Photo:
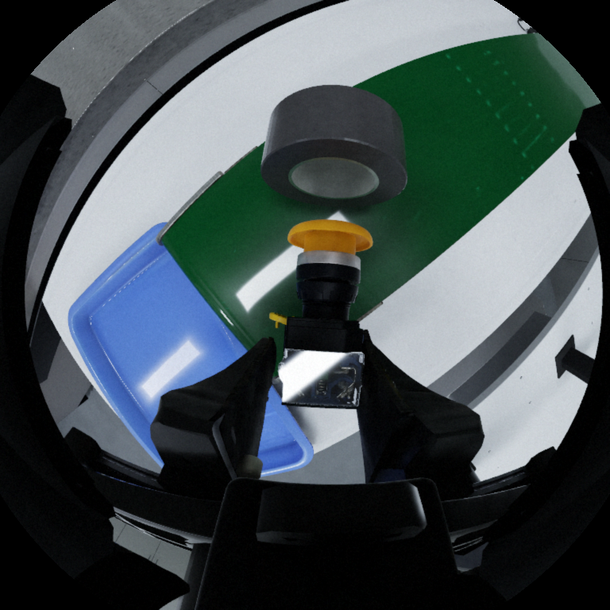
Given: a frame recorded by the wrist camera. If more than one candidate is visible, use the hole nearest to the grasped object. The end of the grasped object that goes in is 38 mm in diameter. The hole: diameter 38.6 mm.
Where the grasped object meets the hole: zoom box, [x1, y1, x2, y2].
[170, 130, 500, 460]
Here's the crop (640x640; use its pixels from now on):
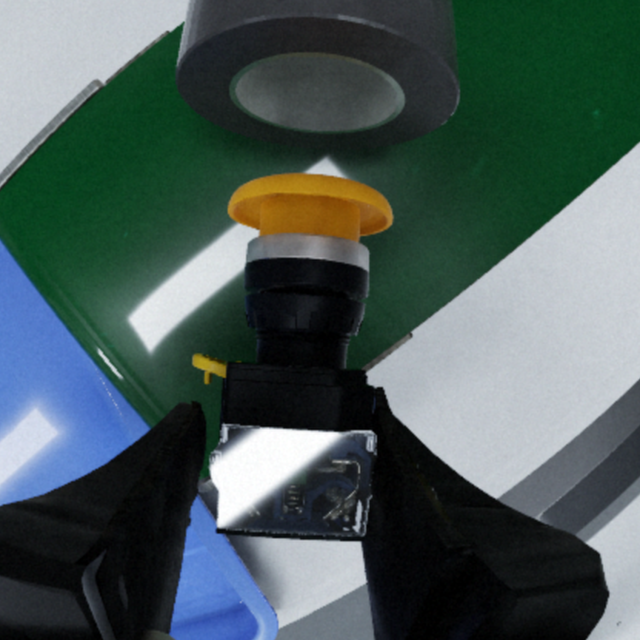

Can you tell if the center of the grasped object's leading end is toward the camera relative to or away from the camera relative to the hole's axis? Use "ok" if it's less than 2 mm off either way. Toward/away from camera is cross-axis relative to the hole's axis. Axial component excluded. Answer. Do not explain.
away

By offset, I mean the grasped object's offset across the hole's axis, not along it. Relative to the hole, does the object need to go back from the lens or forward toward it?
Forward toward the lens, 3.6 mm.

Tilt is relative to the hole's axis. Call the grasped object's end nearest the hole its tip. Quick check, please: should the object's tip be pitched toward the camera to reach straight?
Yes

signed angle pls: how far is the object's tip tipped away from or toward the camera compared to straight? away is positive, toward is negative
+3°
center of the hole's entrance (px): (316, 98)
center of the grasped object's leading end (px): (311, 195)
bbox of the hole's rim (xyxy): [235, 56, 397, 130]
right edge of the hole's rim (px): (396, 106)
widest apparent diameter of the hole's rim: 163 px
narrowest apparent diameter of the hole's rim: 74 px
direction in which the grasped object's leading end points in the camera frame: [0.07, -1.00, 0.03]
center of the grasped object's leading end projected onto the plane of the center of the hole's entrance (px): (316, 105)
